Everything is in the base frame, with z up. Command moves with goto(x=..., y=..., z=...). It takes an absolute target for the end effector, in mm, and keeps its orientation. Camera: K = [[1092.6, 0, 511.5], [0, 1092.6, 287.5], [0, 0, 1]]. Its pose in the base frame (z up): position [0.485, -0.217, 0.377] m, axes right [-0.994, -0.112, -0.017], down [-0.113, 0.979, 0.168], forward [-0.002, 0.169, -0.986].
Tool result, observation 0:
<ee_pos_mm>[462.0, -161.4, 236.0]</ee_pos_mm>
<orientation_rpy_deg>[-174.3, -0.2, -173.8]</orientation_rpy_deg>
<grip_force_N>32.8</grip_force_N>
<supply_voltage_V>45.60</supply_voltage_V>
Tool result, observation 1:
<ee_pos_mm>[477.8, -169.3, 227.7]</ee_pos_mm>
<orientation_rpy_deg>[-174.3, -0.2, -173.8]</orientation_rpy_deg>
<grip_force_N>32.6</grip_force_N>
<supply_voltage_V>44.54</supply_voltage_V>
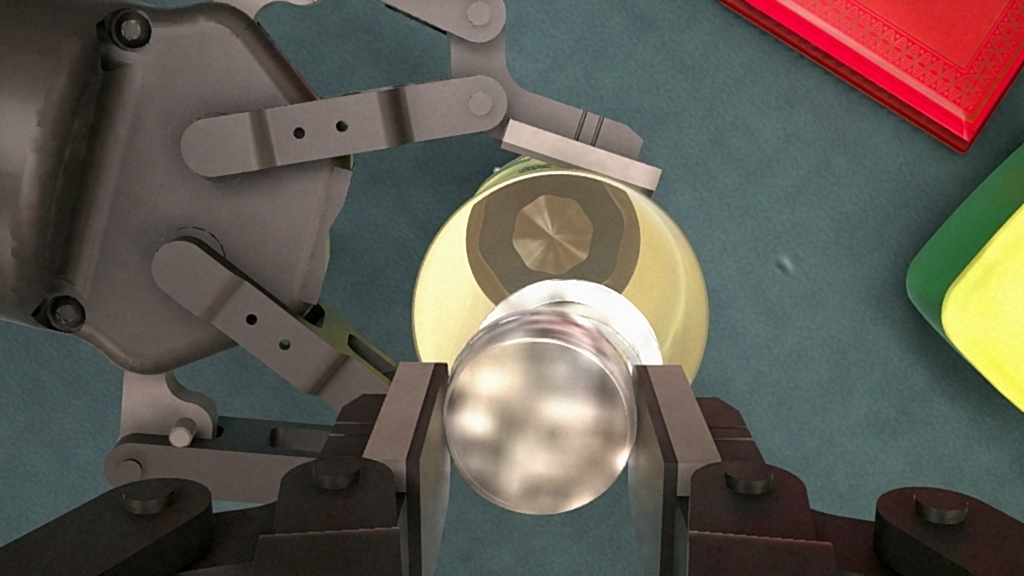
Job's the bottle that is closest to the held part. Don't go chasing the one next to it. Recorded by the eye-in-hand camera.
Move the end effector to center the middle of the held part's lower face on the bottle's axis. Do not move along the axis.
goto(x=473.7, y=-169.5, z=227.7)

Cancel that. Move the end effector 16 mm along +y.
goto(x=477.8, y=-153.3, z=227.7)

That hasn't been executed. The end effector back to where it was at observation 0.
goto(x=462.0, y=-161.4, z=236.0)
